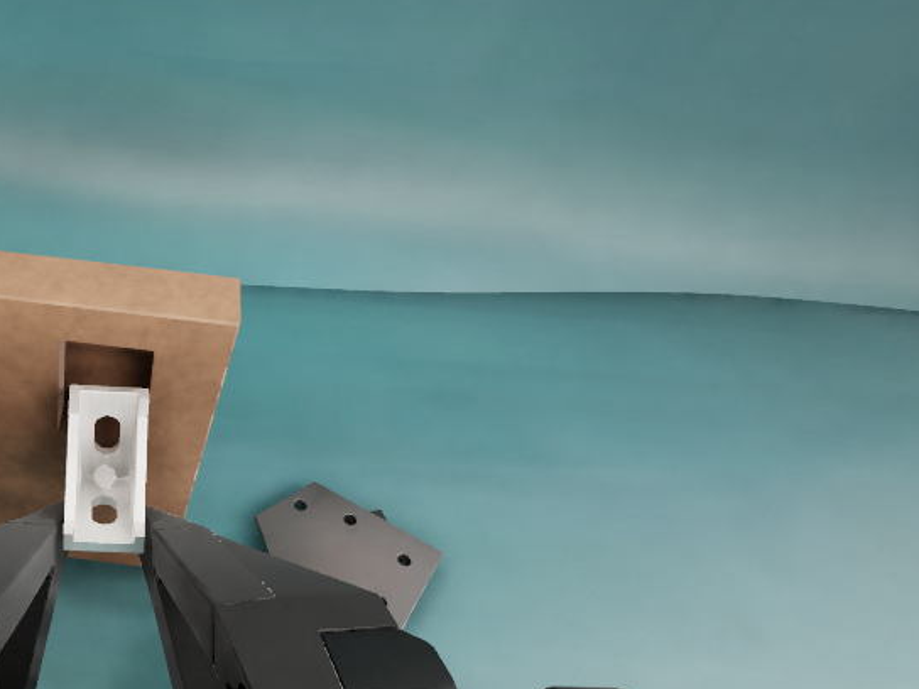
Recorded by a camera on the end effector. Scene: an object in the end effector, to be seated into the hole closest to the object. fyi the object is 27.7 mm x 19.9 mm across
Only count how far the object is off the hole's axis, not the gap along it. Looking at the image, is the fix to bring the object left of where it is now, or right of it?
The fix is to bring it left.
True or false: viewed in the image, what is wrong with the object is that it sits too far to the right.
True
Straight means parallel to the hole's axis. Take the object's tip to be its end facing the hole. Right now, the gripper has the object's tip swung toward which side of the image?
Left
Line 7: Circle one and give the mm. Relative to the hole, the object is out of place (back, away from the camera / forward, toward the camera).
Back, away from the camera, 7 mm
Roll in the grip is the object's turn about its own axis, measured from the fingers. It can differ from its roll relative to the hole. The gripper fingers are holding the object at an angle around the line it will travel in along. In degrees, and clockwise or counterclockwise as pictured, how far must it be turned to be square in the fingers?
2.2 degrees, counterclockwise
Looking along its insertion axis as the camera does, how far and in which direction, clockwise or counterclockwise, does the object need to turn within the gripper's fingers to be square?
It needs to turn 2.2° counterclockwise in the fingers.
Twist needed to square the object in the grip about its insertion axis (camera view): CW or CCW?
CCW
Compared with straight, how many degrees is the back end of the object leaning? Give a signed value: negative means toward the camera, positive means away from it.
-16.9°
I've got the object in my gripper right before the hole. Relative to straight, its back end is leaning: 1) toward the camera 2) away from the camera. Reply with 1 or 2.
1
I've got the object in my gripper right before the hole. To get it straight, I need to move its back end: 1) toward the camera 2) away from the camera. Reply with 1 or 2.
2
